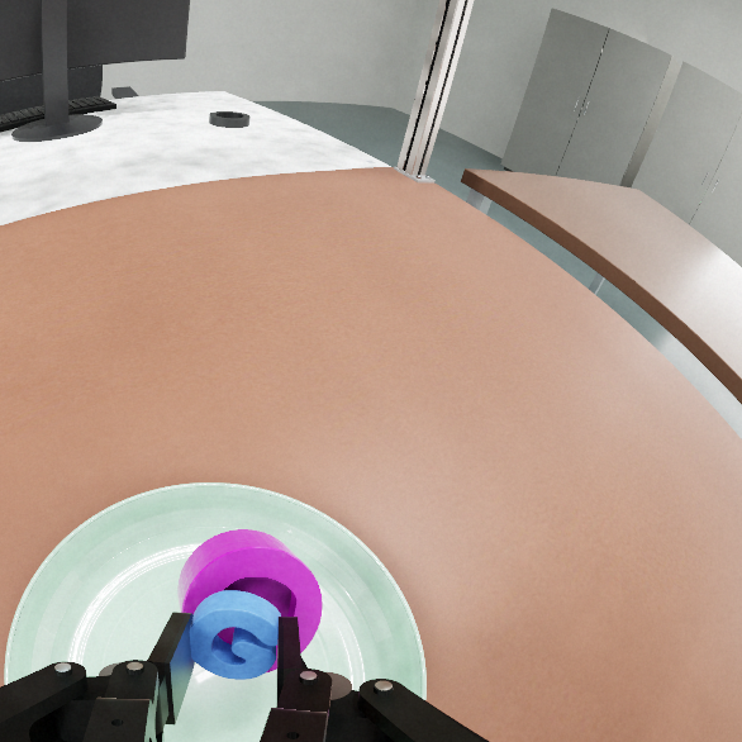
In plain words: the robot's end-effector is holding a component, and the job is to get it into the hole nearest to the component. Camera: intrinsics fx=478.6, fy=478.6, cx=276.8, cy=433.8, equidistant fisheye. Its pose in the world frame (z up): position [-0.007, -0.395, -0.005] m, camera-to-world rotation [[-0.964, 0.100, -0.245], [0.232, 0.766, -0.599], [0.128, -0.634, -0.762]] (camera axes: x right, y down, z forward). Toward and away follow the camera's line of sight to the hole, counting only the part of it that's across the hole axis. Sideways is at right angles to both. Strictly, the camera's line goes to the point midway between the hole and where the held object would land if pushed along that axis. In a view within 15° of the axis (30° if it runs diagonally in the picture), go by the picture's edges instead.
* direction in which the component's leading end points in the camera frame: [0.00, -0.22, 0.97]
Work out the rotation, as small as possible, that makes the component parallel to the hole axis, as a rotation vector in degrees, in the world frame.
[9, -11, 10]
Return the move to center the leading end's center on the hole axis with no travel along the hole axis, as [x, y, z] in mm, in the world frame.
[-8.1, 0.7, -0.6]
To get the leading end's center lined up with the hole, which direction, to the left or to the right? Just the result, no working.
right
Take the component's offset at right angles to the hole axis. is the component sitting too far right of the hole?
no
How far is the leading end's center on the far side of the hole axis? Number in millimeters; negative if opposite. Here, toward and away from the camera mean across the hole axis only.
-3
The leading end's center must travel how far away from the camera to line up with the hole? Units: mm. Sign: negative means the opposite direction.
3
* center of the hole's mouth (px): (254, 615)
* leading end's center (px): (236, 625)
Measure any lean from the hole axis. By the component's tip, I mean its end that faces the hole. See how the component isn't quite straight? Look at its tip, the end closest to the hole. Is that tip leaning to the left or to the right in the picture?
Right
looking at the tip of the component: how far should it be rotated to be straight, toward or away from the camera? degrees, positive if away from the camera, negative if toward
+4°
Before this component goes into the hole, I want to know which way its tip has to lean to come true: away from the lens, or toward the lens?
Away from the lens
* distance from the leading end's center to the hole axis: 8 mm
